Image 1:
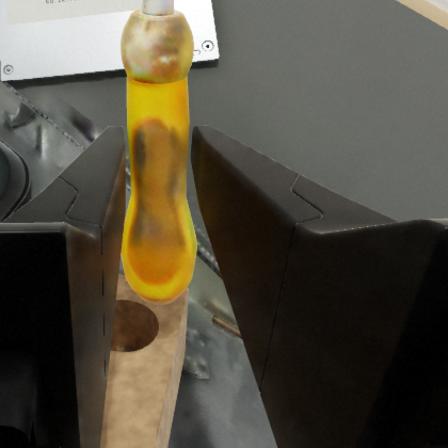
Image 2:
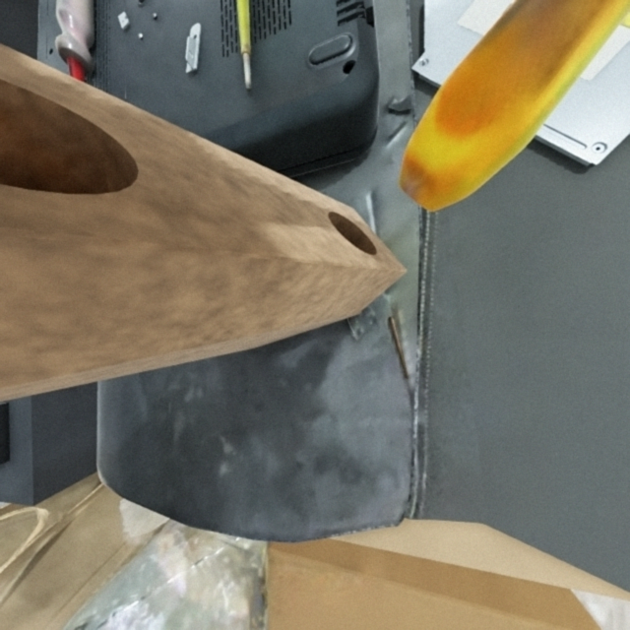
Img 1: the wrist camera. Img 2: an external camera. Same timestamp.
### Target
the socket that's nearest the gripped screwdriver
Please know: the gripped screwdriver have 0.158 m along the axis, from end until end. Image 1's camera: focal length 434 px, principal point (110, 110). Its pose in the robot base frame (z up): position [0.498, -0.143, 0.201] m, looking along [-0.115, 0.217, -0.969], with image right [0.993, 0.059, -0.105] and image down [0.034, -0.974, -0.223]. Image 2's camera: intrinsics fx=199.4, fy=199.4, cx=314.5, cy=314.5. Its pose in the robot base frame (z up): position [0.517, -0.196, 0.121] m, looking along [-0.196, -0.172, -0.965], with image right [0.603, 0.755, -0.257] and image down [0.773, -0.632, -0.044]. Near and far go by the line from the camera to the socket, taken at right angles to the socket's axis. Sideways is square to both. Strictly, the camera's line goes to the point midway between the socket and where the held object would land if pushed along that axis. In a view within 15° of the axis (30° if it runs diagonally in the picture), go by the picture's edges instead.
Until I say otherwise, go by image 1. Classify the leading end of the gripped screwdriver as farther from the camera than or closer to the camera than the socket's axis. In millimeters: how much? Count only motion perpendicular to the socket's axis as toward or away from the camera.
closer, 7.8 mm
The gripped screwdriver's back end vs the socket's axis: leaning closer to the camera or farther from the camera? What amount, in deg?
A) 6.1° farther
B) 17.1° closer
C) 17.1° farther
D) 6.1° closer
D
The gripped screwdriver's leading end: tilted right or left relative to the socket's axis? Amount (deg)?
right, 1.1°
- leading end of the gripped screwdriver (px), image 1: (157, 290)
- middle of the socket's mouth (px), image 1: (123, 323)
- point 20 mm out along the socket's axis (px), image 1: (123, 270)
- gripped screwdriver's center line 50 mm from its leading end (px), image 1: (160, 136)
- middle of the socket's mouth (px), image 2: (353, 232)
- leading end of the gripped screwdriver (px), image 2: (414, 198)
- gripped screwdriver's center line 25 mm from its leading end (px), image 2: (524, 67)
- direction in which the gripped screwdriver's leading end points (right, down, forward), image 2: [-0.46, 0.55, 0.69]
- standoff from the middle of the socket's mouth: 19.8 mm
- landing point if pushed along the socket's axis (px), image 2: (364, 254)
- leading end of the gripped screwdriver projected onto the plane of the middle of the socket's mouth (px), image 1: (155, 344)
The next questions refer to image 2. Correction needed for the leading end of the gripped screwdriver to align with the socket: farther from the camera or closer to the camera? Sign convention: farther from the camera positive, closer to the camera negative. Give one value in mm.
+10.5
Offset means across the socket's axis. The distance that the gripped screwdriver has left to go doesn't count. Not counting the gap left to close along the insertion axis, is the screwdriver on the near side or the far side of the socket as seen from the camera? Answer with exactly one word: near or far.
near
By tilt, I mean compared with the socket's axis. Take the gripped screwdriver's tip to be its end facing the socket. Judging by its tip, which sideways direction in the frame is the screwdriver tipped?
Right
